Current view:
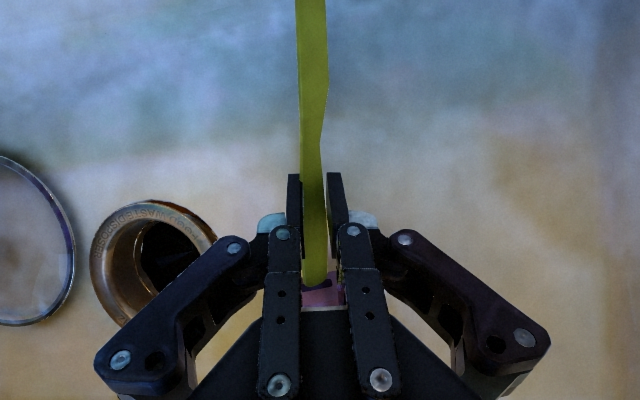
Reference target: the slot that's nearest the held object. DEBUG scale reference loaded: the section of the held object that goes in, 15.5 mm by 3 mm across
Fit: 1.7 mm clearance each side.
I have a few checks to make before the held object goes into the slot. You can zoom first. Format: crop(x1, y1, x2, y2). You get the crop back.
crop(270, 220, 380, 330)
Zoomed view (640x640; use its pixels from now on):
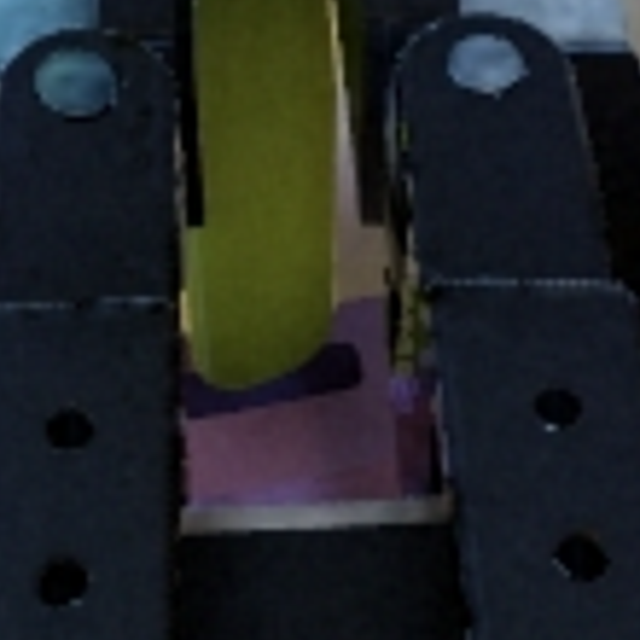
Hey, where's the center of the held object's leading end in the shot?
(264, 375)
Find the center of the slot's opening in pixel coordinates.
(262, 381)
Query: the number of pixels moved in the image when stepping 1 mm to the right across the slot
10.6
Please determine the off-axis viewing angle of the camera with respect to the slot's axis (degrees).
47°
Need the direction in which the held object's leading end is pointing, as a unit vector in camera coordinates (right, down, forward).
[0.02, 0.90, 0.43]
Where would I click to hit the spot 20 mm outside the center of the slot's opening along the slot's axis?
(237, 216)
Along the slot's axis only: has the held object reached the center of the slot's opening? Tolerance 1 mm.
yes
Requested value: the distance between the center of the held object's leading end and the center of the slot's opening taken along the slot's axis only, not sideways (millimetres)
0.9 mm
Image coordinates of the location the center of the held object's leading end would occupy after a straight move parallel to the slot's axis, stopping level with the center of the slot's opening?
(265, 382)
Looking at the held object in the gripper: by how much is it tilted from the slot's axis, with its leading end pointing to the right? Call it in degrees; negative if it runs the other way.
-5
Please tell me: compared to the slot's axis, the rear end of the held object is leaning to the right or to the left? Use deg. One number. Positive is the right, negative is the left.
5
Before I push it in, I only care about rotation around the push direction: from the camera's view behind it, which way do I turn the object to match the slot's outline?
Clockwise
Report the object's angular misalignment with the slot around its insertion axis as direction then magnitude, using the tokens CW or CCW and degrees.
CCW 20
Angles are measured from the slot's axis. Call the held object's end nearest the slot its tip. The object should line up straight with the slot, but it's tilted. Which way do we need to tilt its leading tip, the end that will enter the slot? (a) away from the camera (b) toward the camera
a
